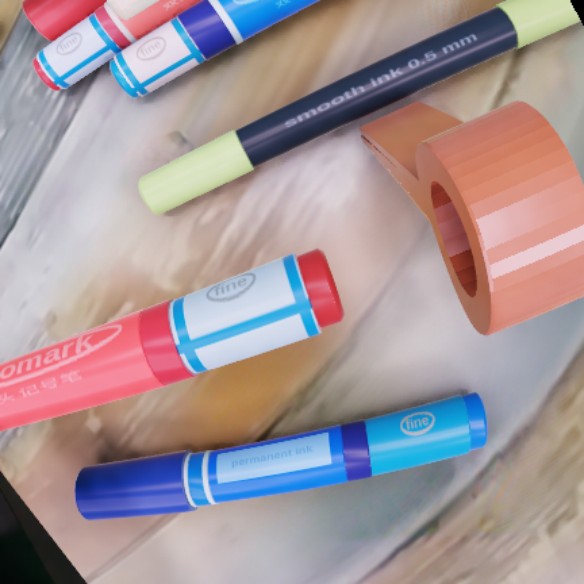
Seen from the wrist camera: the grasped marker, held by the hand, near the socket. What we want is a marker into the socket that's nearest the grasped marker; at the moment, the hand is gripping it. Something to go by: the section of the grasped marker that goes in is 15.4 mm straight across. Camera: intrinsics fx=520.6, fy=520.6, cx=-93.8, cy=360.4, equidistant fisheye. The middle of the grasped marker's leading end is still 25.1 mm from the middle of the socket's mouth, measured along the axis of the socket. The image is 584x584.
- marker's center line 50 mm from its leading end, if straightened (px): (116, 360)

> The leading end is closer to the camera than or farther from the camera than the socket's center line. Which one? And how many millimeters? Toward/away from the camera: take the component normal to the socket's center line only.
farther, 4 mm
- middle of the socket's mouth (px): (454, 238)
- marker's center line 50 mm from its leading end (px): (116, 360)

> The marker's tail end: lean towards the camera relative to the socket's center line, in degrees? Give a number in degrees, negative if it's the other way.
0
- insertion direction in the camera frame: [0.62, -0.28, -0.73]
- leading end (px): (334, 282)
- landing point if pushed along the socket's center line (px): (449, 237)
